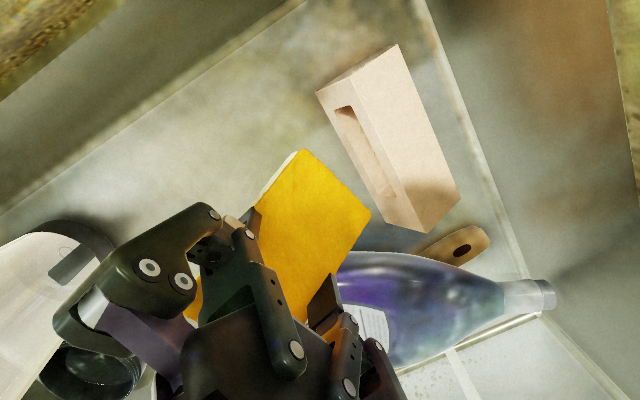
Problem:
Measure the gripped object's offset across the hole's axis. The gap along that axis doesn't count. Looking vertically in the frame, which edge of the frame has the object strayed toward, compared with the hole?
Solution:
The bottom edge

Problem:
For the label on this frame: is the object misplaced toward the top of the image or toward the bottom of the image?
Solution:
Bottom

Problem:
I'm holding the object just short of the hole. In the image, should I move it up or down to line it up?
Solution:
up

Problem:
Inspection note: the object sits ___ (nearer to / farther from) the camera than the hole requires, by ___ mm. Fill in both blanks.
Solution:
Farther from, 11 mm

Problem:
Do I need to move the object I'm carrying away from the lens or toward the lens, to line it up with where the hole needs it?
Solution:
I need to move it toward the lens.

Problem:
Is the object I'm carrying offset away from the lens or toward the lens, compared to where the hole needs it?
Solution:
It's offset away from the lens.

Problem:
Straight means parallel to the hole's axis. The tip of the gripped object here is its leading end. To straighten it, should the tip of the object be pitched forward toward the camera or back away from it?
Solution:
The tip should be pitched forward toward the camera.

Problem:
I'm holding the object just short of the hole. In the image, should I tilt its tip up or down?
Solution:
Down

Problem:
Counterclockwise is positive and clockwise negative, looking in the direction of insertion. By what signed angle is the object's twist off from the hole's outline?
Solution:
+5°

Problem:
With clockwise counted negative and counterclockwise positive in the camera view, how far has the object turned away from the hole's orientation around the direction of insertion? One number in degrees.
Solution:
+5°
